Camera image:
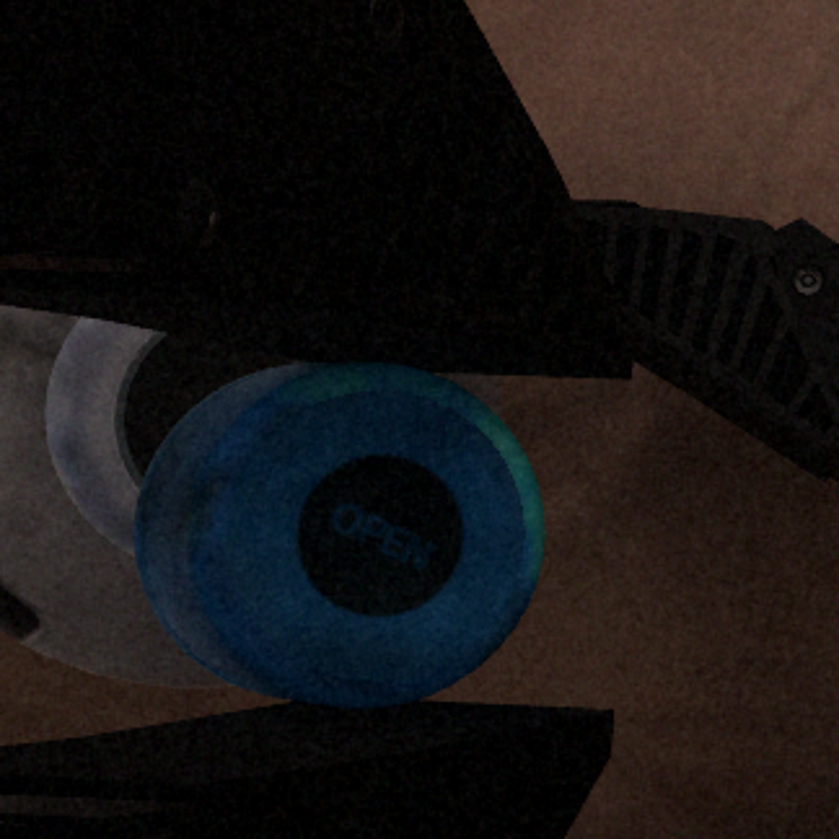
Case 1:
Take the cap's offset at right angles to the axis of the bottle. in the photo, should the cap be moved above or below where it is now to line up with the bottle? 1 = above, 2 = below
1
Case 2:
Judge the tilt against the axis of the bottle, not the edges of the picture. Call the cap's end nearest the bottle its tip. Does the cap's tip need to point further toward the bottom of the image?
No
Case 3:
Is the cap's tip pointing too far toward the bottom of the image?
Yes
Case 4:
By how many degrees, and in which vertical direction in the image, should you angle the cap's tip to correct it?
2° up
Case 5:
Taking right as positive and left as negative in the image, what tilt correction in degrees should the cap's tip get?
11°
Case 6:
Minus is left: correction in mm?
-4.0 mm
